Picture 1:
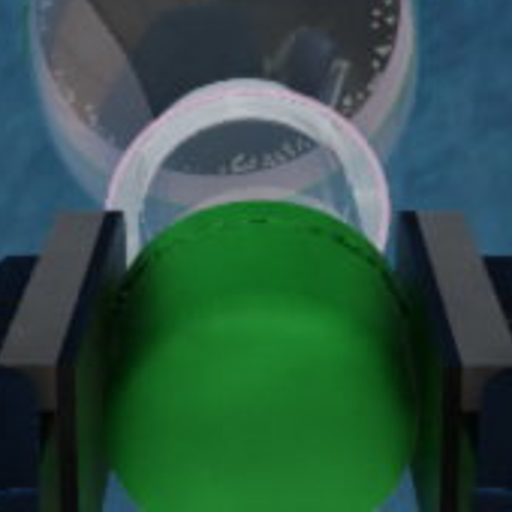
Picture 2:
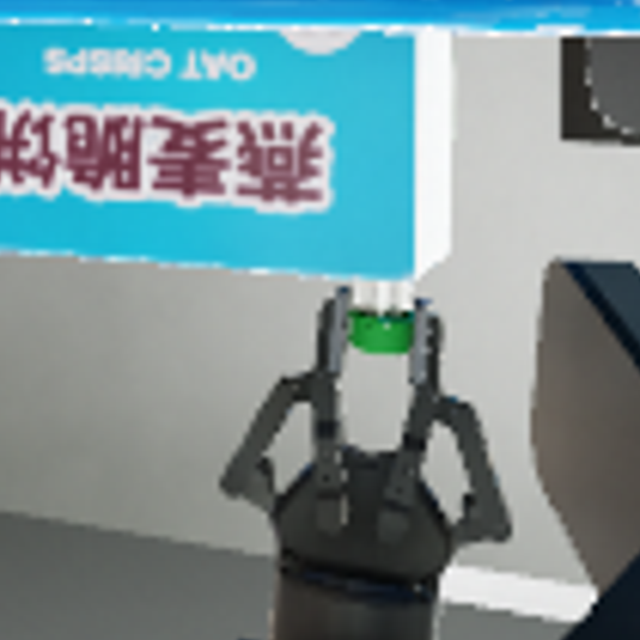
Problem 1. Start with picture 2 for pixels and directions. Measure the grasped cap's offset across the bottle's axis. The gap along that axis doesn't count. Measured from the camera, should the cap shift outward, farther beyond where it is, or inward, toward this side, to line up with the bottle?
Inward
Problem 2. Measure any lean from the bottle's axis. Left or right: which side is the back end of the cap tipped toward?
Left
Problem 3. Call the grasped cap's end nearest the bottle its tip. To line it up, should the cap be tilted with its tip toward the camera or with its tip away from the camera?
Tilt it 5° with its tip away from the camera.
